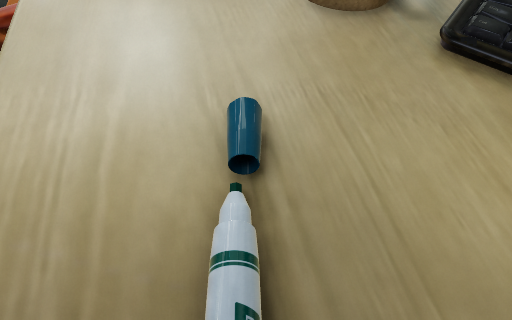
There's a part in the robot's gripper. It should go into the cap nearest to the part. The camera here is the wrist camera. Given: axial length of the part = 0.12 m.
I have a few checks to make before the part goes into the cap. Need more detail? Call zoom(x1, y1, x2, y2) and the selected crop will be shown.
zoom(190, 110, 310, 230)
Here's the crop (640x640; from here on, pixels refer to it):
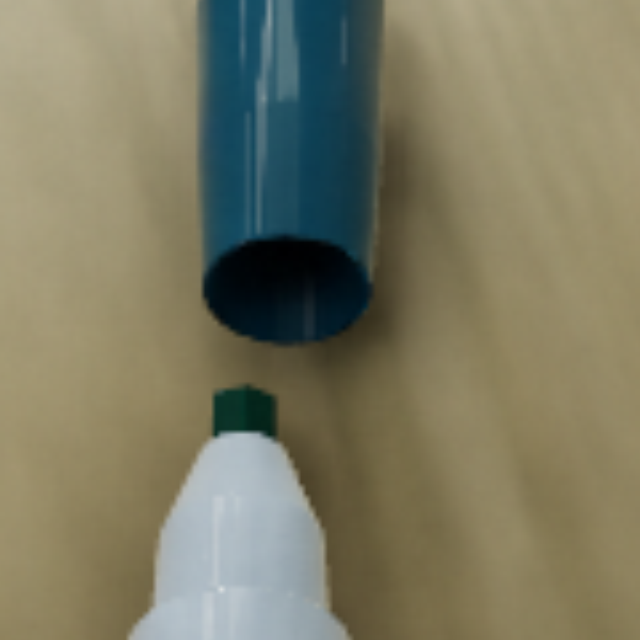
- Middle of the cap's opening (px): [287, 291]
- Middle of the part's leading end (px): [238, 388]
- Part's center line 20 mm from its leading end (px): [233, 602]
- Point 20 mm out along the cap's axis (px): [285, 492]
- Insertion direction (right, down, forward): [-0.01, -0.74, 0.67]
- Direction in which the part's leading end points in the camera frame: [-0.02, -0.72, 0.69]
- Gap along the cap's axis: 1.03 cm
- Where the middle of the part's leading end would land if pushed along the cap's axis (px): [241, 288]
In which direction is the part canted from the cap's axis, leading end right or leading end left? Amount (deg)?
0°
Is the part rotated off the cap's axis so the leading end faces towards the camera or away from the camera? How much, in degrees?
Away, 2°
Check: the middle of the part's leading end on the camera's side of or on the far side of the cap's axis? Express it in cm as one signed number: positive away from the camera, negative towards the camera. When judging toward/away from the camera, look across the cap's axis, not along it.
-0.03
